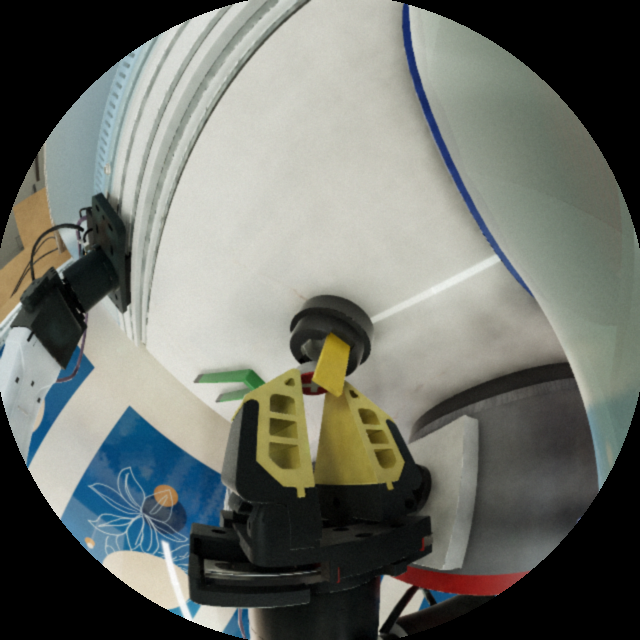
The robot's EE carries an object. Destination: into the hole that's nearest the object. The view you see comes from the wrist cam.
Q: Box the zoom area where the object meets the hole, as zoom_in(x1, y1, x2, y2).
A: zoom_in(280, 310, 380, 410)
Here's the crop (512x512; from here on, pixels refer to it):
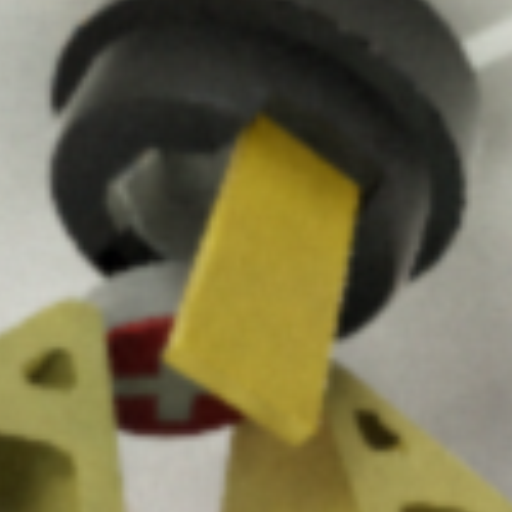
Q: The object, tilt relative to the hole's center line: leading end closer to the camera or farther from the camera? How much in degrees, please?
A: farther, 8 deg
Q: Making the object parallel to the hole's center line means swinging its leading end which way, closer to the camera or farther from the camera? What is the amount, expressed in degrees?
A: closer, 8 deg
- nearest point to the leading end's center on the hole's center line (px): x=170, y=322
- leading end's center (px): x=171, y=324
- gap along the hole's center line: 11 mm
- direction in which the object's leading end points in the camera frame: [-0.09, -0.64, 0.76]
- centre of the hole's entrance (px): x=206, y=245
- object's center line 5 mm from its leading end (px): x=174, y=362
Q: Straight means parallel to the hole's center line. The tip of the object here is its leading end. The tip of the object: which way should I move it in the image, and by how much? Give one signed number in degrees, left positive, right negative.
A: -24°
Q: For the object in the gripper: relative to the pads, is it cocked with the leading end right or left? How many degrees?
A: 0 deg
